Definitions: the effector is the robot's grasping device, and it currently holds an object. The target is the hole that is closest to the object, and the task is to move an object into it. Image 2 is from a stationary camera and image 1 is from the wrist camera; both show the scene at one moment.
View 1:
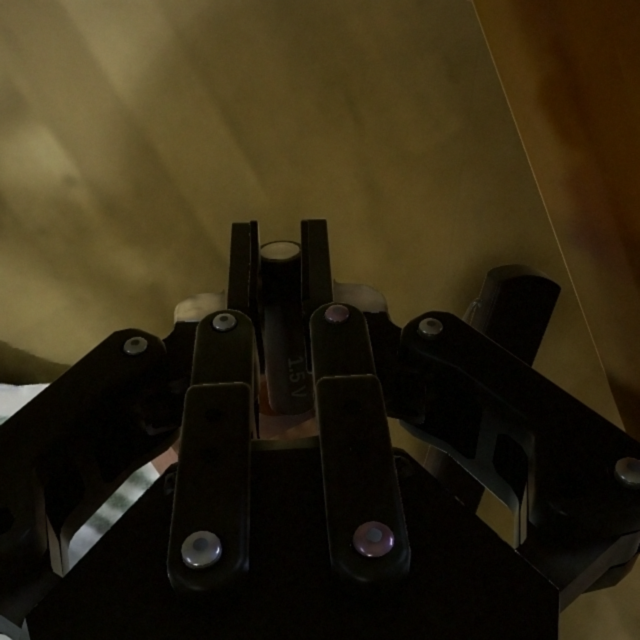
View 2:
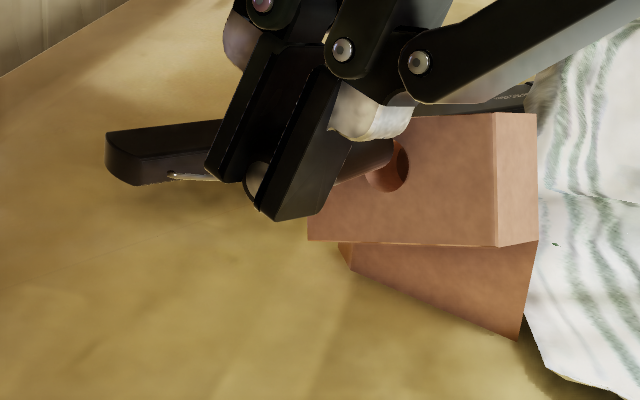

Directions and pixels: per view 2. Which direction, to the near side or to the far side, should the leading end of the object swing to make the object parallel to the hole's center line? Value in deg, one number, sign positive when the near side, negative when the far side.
0.0
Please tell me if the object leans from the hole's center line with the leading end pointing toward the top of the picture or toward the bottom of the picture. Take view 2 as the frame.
Up
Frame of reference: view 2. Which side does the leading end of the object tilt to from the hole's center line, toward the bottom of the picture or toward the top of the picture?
Up
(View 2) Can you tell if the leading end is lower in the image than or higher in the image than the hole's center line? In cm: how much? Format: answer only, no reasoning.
0.6 cm higher
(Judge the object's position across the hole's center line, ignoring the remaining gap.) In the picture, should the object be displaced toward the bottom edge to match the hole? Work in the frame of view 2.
Yes
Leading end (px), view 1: (293, 405)
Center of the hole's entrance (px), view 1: (274, 397)
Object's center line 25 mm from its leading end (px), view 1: (287, 333)
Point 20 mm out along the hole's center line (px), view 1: (275, 347)
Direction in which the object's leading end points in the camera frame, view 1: [0.05, 0.86, 0.51]
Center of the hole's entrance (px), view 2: (385, 165)
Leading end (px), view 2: (376, 142)
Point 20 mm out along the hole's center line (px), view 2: (343, 167)
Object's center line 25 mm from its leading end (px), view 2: (323, 160)
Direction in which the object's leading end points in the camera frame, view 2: [0.59, -0.23, 0.77]
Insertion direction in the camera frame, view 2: [0.61, -0.05, 0.79]
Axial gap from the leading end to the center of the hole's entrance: 0.1 cm
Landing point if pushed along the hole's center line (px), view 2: (377, 142)
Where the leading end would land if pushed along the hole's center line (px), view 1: (293, 407)
